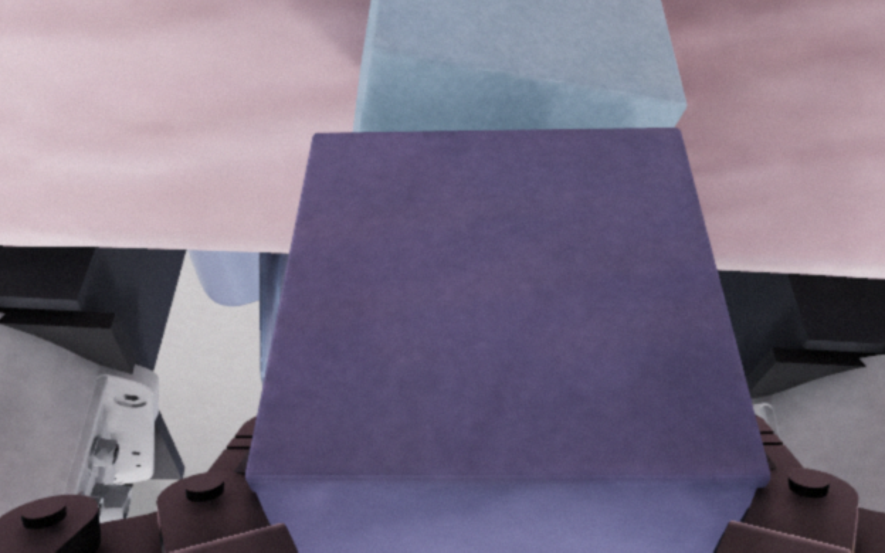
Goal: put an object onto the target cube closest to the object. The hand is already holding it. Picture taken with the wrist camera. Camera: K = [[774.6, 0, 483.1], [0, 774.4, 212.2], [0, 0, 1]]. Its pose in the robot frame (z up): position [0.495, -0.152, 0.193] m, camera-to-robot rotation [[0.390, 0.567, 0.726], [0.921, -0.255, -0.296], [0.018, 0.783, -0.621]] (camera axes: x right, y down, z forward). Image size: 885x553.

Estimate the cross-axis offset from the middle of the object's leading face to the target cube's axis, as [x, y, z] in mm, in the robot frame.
[0.1, 0.2, 0.0]
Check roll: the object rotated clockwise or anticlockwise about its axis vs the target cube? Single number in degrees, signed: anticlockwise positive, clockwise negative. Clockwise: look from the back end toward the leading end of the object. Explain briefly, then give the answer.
Across its leading end, its midline runs from (340, 249) to (655, 245)
Matched to the target cube, that would run from (339, 221) to (644, 270)
So it's rolled about 15° anticlockwise
So: 15
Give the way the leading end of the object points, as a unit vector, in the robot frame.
[0.09, -0.02, -1.00]
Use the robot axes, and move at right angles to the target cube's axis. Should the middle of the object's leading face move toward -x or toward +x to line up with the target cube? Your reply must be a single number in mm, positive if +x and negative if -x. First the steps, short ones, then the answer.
Move to the right ≈ 0.3 mm, along [0.36, 0.93, 0.00]
Move away from the viewer ≈ 0.0 mm, along [0.93, -0.36, 0.00]
x: 0.3 × 0.36 + 0.0 × 0.93 = 0.1 mm
So: 0.1
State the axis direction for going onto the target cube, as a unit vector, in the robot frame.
[0.00, 0.00, -1.00]
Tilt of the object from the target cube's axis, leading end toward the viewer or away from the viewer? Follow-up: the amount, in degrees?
Away, 5 degrees
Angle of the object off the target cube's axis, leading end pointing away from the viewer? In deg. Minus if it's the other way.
5
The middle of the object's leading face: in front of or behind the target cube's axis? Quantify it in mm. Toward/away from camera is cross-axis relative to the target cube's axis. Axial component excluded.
0.0 mm
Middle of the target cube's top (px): (496, 183)
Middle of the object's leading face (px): (497, 247)
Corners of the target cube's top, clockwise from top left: (369, 49), (691, 105), (585, 278), (337, 247)
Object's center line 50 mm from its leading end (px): (500, 456)
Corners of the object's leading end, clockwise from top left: (312, 130), (681, 124), (636, 334), (361, 337)
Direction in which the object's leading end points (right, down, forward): [0.00, -0.73, 0.69]
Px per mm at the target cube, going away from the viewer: 2.7
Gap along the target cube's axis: 18.7 mm
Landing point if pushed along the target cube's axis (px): (495, 183)
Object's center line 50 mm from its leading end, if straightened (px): (505, 466)
